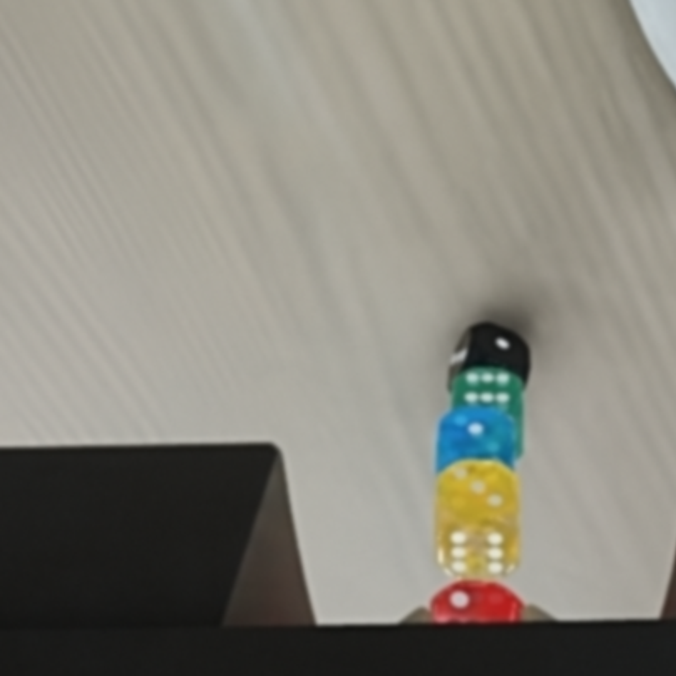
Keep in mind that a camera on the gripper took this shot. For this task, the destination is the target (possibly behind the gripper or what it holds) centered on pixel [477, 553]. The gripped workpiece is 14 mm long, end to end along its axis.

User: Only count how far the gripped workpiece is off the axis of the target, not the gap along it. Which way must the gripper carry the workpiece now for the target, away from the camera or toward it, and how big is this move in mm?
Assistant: Toward the camera, 0.7 mm.
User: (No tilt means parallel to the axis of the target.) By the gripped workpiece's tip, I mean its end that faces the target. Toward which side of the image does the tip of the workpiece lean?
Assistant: Left
